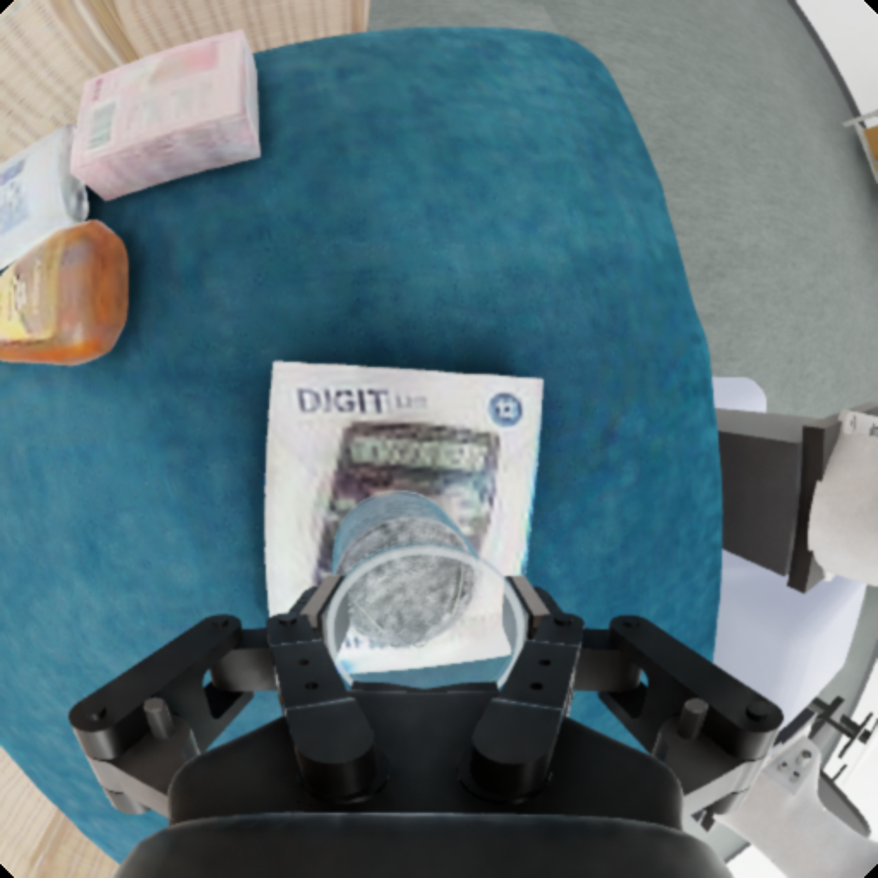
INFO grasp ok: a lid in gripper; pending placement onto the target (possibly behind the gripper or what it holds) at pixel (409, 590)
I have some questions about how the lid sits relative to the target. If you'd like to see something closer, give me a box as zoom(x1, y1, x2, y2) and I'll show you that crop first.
zoom(220, 420, 570, 770)
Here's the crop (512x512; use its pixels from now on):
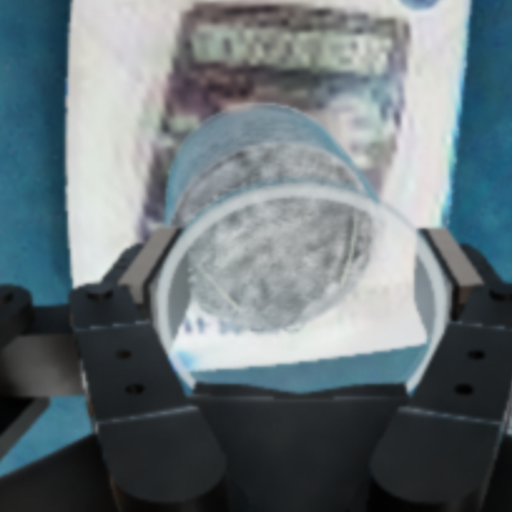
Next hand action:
Swing the lid's tail end 9 deg to the right and 8 deg away from the viewer, pivoting on its leading end. Move the lid 0.7 mm to the left. Then slide it straight on.
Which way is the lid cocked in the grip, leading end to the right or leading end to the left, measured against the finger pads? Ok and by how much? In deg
0 deg
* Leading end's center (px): [301, 307]
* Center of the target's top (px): [278, 249]
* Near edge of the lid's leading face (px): [262, 179]
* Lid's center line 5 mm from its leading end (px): [301, 318]
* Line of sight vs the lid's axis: 27 deg
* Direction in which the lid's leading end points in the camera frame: [-0.02, -0.02, 1.00]
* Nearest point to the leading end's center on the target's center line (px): [298, 309]
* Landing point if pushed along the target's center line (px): [280, 247]
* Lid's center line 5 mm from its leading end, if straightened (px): [305, 320]
